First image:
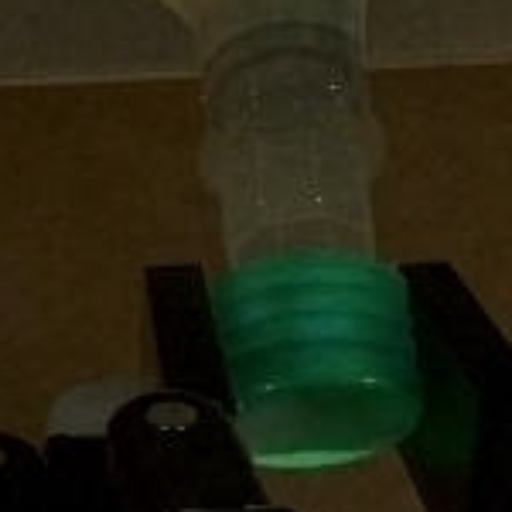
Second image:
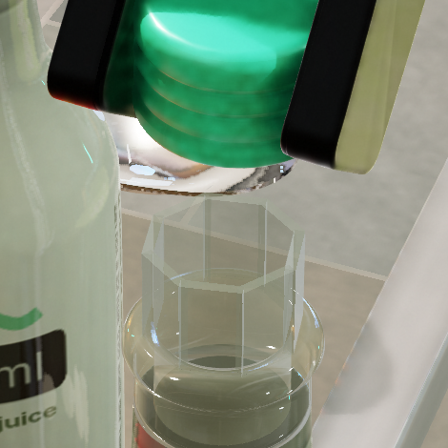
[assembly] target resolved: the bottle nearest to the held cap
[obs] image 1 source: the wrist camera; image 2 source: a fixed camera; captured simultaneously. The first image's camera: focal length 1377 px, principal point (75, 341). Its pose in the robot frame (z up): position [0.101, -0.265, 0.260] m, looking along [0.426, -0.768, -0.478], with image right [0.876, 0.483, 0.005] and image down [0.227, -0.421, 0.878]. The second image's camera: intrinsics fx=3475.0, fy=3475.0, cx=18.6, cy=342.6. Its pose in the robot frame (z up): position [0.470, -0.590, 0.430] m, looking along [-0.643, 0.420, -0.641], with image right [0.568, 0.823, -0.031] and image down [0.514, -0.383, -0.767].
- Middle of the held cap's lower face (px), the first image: (299, 301)
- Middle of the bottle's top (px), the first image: (301, 255)
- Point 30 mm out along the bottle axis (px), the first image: (322, 465)
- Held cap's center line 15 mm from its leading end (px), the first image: (313, 415)
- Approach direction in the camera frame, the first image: [-0.01, -0.88, 0.48]
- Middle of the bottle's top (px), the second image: (223, 241)
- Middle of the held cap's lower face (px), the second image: (237, 106)
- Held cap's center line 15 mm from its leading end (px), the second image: (240, 8)
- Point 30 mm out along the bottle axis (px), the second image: (225, 42)
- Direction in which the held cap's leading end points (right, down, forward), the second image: [0.02, 0.74, 0.67]
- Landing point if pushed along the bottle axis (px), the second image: (236, 190)
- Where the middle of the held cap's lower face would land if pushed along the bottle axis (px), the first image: (291, 211)
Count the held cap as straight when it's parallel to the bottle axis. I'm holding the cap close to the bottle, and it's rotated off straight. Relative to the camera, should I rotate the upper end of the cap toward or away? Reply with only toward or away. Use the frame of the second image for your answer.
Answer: away
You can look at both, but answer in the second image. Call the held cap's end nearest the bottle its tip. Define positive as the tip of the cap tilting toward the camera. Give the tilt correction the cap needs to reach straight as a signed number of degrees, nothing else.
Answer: 2.2
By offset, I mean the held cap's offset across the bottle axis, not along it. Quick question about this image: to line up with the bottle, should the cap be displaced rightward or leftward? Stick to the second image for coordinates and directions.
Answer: It should be displaced leftward.
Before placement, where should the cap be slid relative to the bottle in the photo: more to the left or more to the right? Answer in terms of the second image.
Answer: It should be slid more to the left.
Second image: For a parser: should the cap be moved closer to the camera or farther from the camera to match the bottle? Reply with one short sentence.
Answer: It should be moved closer to the camera.
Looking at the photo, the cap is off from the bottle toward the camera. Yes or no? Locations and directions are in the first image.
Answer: Yes
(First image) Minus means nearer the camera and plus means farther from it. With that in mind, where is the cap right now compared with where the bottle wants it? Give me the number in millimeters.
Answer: -11 mm
